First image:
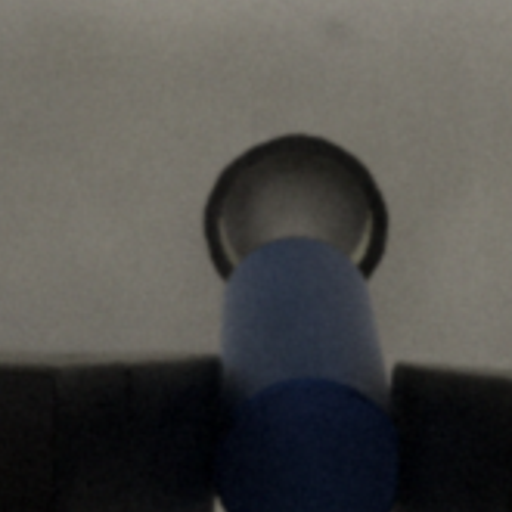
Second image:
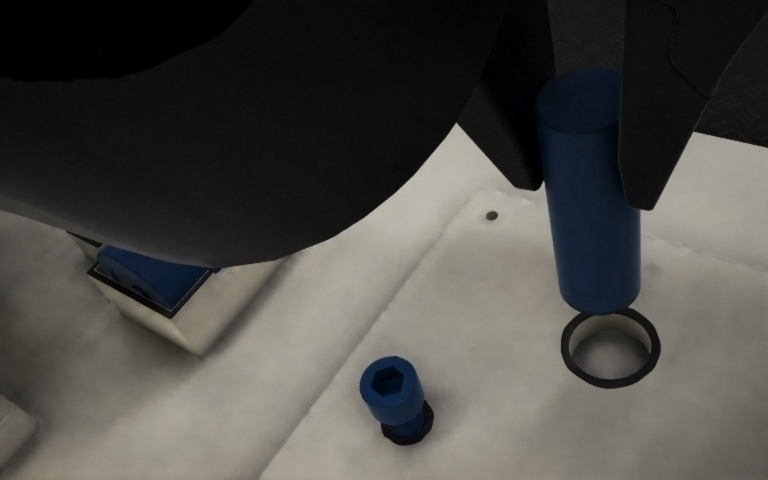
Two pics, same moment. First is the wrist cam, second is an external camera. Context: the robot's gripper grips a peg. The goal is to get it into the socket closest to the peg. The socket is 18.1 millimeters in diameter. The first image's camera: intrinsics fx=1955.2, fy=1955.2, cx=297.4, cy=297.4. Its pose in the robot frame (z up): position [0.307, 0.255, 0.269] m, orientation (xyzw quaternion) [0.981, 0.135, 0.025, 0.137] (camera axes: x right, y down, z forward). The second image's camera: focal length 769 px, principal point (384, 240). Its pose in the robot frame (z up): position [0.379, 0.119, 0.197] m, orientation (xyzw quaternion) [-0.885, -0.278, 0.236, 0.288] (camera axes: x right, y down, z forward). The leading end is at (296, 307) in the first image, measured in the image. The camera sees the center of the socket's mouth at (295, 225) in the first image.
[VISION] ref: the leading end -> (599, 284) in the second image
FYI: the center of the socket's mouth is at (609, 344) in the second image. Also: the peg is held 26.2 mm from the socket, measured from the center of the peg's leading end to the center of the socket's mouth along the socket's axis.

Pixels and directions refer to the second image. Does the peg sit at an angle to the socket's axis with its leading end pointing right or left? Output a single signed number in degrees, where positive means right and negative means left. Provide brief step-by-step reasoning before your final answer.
Leading end at (599, 284)
30 mm back along its center line: (591, 180)
If it were straight, that would be at (589, 180)
The difference has a component of 1.9 px right
At about 5.97 px/mm, that's 1.9 / 5.97 = 0.3 mm
Its tail end leans asin(0.3 / 30) = 1° that way, so its leading end points left
Answer: -1

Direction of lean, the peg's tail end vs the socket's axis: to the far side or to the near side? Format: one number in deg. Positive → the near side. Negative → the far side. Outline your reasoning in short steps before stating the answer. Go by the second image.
If it were straight, the peg would be seen about 37° from end-on
It's seen about 37° from end-on
Its tail end leans 37 - 37 = 0°
Answer: 0

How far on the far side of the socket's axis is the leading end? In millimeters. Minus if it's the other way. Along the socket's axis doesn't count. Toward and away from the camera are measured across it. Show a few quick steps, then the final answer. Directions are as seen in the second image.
The second image: leading end at (599, 284), socket at (609, 344)
The first image: leading end at (296, 307), socket at (295, 225)
Let g be the gap along the axis, d the offset away from the second image's camera, and s the offset to the right in the second image
s ≈ -1.0 mm
In the second image it looks 12.1 mm out along the axis: 0.54 g + 0.84 d = 12.1
In the first image it looks 8.8 mm out along the axis: 0.24 g - 0.93 d - 0.27 s = 8.8
Solving: g = 26.2 mm, d = -2.4 mm
Answer: -2.4

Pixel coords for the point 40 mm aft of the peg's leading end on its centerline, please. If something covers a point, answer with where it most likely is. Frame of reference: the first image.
(306, 435)

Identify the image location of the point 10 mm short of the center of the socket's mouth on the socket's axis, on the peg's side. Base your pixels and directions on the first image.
(296, 246)

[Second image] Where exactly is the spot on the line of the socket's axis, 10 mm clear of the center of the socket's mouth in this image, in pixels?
(607, 319)

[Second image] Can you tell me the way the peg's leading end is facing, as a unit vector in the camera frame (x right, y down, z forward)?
[0.25, 0.64, 0.73]

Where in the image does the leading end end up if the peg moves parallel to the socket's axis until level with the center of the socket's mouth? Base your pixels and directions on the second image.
(605, 353)

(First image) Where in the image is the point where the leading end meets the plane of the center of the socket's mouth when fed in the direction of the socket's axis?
(294, 246)

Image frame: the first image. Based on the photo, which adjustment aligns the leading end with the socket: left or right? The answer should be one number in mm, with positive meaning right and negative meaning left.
0.2
